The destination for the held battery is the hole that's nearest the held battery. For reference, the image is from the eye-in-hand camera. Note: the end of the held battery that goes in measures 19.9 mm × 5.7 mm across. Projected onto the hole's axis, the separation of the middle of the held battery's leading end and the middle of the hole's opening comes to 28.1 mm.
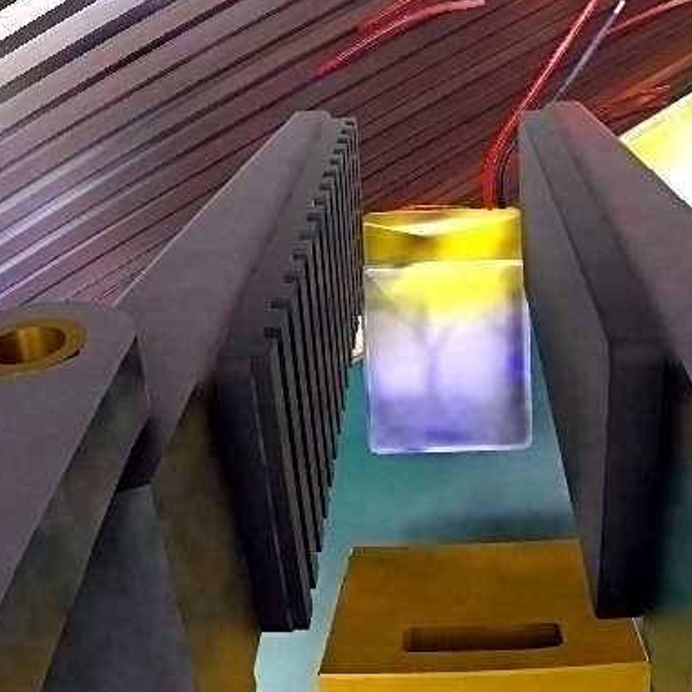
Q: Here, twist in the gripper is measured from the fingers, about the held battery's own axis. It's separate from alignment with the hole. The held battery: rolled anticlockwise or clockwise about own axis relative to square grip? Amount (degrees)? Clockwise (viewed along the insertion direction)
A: 1.5 degrees clockwise

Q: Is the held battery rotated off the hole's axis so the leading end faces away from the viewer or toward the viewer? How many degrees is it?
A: 0.2 degrees toward

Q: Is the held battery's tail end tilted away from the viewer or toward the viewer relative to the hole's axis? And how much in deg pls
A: 0.2 degrees away

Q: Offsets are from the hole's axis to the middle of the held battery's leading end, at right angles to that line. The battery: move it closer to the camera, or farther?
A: Farther

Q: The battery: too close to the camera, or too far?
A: Too close

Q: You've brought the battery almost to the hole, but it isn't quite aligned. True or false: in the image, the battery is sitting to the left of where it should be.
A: True

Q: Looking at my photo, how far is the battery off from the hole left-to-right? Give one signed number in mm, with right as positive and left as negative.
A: -3 mm

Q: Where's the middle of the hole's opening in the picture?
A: [482, 638]

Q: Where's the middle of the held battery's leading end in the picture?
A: [450, 446]

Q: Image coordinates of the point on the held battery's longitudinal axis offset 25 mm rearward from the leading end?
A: [442, 244]

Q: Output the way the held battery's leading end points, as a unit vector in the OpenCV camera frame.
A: [0.04, 0.99, 0.11]

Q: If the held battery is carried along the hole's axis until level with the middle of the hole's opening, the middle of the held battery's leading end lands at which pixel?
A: [458, 645]

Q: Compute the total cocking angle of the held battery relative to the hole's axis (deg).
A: 0.2
